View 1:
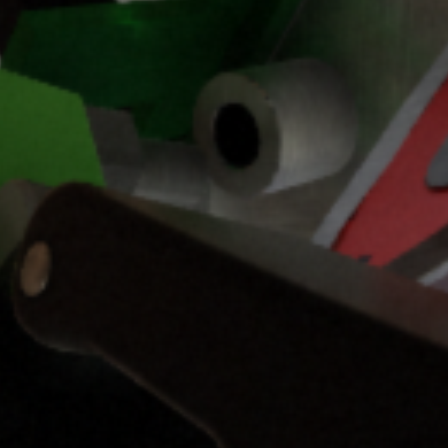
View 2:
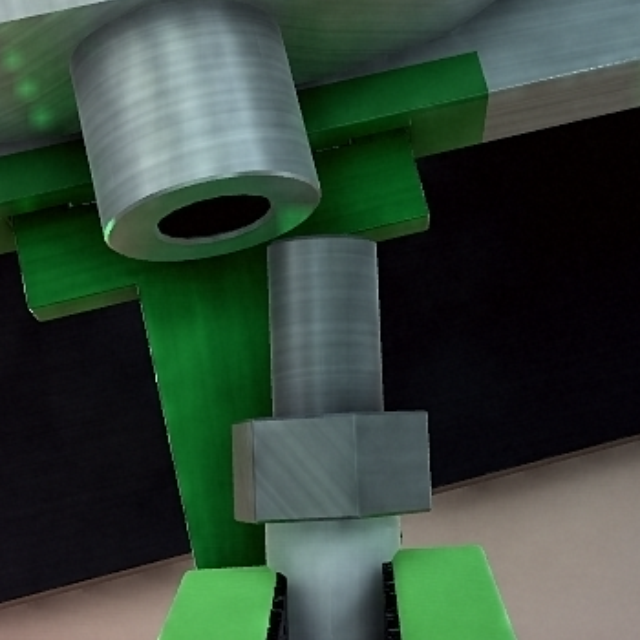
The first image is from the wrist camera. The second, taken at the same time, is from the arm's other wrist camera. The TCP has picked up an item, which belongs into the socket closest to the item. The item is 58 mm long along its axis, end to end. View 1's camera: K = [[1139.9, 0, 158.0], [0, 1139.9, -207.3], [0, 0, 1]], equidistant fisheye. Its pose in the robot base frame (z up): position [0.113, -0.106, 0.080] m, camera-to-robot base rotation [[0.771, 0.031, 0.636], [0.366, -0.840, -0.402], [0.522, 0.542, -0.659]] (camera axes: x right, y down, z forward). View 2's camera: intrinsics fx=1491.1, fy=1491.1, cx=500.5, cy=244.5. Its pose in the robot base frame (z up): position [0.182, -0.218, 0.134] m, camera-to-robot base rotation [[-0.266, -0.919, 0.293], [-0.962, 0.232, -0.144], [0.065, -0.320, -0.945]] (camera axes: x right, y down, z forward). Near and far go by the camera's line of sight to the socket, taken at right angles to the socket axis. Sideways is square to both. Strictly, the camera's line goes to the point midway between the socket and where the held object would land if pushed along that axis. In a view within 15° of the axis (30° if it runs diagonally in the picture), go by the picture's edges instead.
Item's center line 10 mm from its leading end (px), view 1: (139, 169)

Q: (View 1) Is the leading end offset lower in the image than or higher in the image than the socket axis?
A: Lower

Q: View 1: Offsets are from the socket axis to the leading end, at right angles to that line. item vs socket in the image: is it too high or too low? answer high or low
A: low
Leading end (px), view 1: (189, 175)
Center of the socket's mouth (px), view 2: (215, 218)

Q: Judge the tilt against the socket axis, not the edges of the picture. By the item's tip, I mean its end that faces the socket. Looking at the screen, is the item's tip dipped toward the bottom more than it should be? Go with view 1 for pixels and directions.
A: Yes
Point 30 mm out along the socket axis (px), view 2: (288, 538)
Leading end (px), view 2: (321, 241)

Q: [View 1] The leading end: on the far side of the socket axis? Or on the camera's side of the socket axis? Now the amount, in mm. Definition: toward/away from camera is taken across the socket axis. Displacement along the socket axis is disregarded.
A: 7.7 mm to the far side

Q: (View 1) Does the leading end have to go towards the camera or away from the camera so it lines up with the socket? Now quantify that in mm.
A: 7.7 mm towards
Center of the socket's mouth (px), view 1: (235, 135)
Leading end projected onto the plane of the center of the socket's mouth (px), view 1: (210, 171)
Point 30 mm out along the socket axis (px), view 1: (73, 166)
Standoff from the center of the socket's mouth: 4.3 mm
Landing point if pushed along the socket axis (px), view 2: (311, 198)
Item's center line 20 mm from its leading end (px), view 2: (330, 460)
